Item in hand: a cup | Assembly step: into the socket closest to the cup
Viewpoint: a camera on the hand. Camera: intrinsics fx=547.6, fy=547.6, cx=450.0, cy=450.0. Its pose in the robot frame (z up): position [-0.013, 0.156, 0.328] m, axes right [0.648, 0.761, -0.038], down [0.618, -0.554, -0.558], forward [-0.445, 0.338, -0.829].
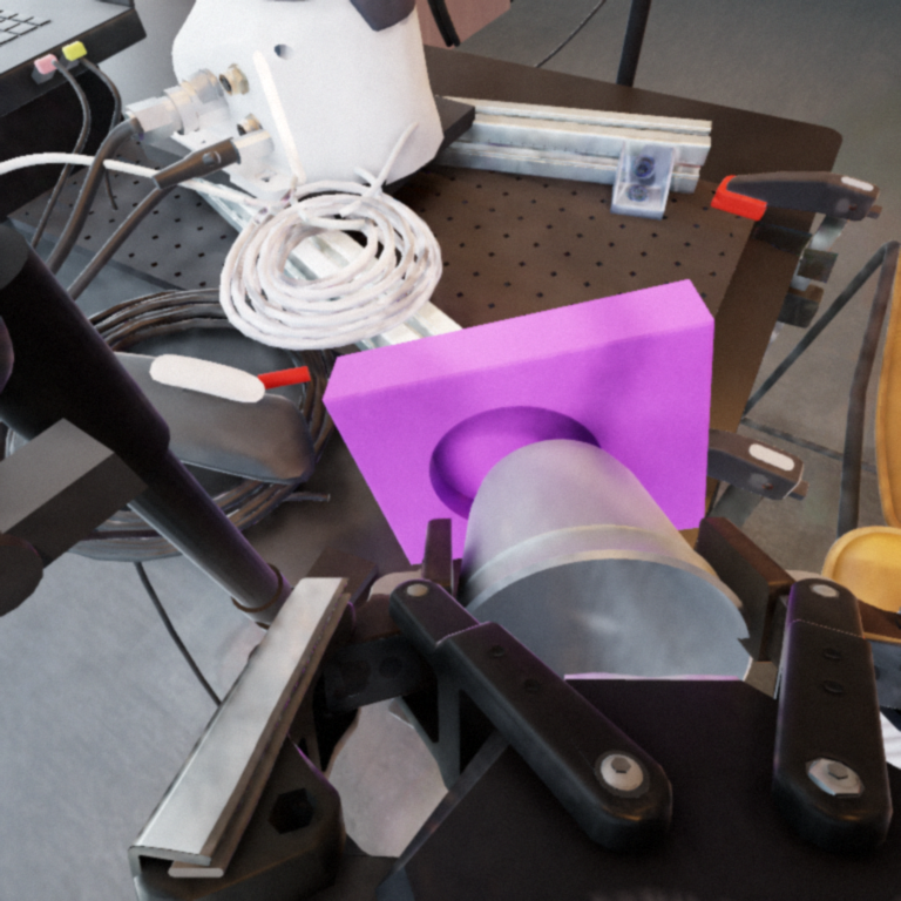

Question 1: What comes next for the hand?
Tilt the cup's back end 3.8° to the left and 12.7° further from the camera, pivoting on its leading end. Move the cup 13 mm to the left and 6 mm nearer to the camera. Then slide it straight in.

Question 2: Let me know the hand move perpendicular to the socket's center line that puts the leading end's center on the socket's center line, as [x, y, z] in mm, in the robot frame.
[-9.6, -9.1, 3.9]

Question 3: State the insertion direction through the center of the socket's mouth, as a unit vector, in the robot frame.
[-0.72, 0.66, -0.23]

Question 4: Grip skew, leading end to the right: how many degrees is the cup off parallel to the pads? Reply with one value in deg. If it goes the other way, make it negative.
-0.4

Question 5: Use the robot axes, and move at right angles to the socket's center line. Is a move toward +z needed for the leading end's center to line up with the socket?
Yes
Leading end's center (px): (552, 504)
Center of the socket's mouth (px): (515, 474)
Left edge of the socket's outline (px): (430, 481)
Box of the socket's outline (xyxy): [429, 406, 604, 529]
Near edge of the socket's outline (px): (507, 406)
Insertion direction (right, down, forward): [0.04, -0.68, 0.73]
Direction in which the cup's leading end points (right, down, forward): [0.01, -0.50, 0.87]
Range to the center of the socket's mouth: 20.9 cm
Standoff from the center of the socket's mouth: 12 mm
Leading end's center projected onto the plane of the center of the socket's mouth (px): (549, 482)
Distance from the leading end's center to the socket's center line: 14 mm
